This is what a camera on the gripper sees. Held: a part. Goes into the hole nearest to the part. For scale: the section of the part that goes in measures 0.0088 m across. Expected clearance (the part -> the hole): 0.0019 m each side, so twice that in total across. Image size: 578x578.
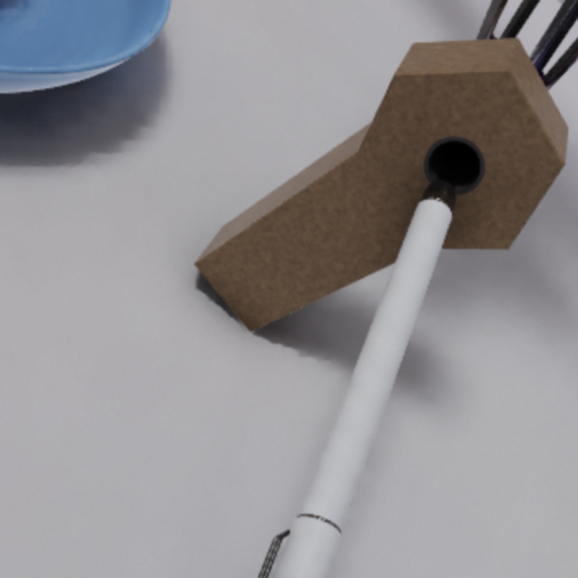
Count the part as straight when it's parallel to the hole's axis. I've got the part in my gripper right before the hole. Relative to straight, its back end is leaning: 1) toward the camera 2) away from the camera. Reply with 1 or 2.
2
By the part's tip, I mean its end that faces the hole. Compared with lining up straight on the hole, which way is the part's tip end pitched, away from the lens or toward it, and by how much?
Toward the lens, 20.6°
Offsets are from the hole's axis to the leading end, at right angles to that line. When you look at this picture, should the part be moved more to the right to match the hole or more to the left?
right
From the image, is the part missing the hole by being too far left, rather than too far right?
Yes
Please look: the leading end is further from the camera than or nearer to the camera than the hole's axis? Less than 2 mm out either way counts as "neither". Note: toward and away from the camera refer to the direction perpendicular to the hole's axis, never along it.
Further
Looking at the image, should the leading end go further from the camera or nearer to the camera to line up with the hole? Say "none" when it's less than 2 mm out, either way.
Nearer
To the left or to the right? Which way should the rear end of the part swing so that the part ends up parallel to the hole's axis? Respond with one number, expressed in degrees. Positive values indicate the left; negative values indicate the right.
-0.8
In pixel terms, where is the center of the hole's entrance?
(454, 166)
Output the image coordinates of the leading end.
(444, 185)
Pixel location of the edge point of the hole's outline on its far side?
(446, 189)
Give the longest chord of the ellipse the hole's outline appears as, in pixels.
53 px
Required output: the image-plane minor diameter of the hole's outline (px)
50 px
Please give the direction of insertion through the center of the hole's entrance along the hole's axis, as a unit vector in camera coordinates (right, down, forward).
[0.24, -0.61, 0.76]
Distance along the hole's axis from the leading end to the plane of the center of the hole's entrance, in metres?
0.0050 m
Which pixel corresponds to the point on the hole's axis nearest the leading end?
(451, 175)
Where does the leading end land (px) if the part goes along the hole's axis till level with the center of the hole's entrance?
(447, 177)
